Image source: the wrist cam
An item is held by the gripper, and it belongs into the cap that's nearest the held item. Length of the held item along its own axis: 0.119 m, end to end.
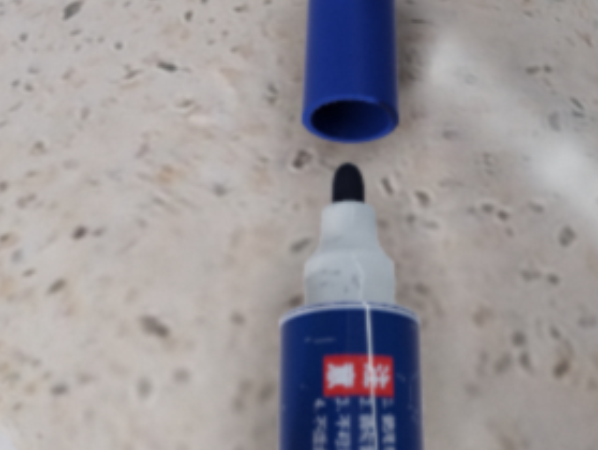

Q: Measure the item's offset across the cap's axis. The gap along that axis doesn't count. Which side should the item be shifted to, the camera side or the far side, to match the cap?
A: The far side, 8.2 mm.
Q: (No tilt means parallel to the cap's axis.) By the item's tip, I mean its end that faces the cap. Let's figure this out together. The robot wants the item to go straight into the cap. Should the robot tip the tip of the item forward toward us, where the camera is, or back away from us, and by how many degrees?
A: Forward toward us, 2 degrees.
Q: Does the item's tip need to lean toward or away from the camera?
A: It needs to lean toward the camera.
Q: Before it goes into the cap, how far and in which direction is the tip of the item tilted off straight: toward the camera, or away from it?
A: 2° away from the camera
